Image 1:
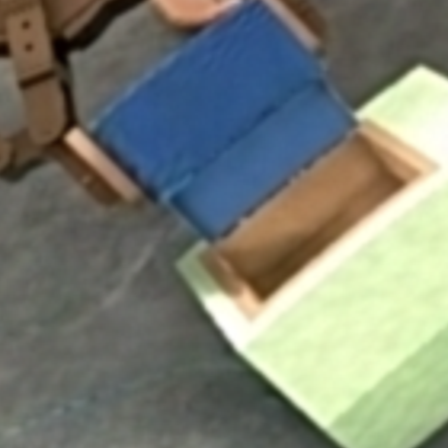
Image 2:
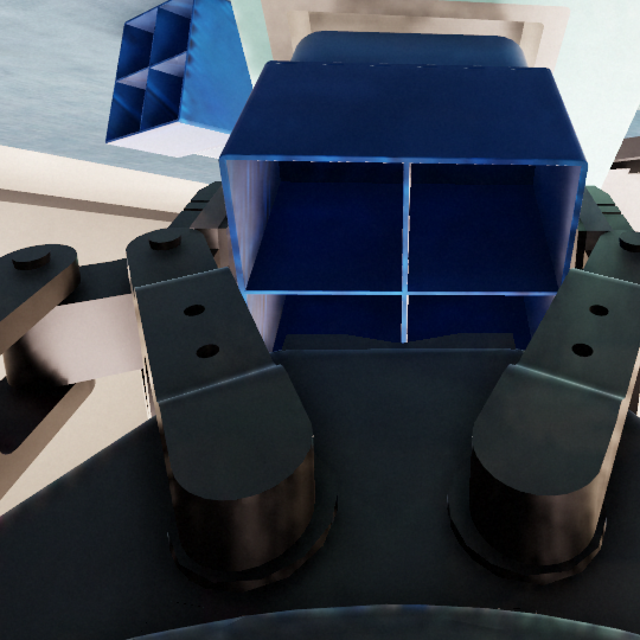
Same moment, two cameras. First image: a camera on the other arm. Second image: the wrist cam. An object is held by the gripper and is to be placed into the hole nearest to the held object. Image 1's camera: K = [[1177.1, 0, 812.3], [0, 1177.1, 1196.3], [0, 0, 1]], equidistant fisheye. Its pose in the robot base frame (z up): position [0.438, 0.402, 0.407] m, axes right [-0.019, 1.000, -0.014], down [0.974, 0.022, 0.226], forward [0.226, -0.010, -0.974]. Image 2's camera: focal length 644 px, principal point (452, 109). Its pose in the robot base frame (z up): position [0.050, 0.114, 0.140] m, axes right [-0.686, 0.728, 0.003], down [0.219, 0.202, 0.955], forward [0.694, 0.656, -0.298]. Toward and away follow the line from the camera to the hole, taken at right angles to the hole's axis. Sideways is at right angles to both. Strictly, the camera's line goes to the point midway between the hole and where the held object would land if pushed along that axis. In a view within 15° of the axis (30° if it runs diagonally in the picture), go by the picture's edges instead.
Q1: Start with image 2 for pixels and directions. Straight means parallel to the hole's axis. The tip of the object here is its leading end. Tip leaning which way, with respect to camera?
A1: Away from the camera.
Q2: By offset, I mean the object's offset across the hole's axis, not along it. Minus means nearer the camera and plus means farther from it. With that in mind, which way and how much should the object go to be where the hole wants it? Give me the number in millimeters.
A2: +3 mm
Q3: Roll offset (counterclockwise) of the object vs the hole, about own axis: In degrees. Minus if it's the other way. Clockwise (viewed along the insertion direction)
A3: 1
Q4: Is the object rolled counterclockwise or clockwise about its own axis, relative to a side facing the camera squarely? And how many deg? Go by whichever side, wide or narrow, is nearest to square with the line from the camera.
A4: 1° counterclockwise
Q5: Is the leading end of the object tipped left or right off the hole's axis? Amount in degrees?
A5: 0°
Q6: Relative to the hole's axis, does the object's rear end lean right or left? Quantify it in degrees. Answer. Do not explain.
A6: 0°
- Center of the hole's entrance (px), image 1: (309, 211)
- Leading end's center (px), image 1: (280, 183)
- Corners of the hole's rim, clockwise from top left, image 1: (211, 250), (357, 129), (423, 173), (259, 307)
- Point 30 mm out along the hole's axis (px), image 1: (259, 156)
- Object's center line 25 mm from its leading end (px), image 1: (234, 134)
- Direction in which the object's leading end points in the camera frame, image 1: [0.44, 0.36, 0.82]
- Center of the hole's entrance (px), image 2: (414, 99)
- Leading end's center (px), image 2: (409, 133)
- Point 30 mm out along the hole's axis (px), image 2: (410, 186)
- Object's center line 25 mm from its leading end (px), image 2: (408, 187)
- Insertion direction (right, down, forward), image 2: [0.00, -0.77, 0.63]
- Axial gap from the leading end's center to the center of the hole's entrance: 15 mm
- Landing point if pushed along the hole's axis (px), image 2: (411, 92)
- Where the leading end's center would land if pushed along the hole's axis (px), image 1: (305, 210)
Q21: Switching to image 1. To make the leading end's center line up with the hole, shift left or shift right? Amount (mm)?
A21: 1 mm right
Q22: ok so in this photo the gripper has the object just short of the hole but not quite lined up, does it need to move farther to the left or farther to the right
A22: farther to the right
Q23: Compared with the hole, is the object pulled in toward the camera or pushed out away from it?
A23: Pushed out
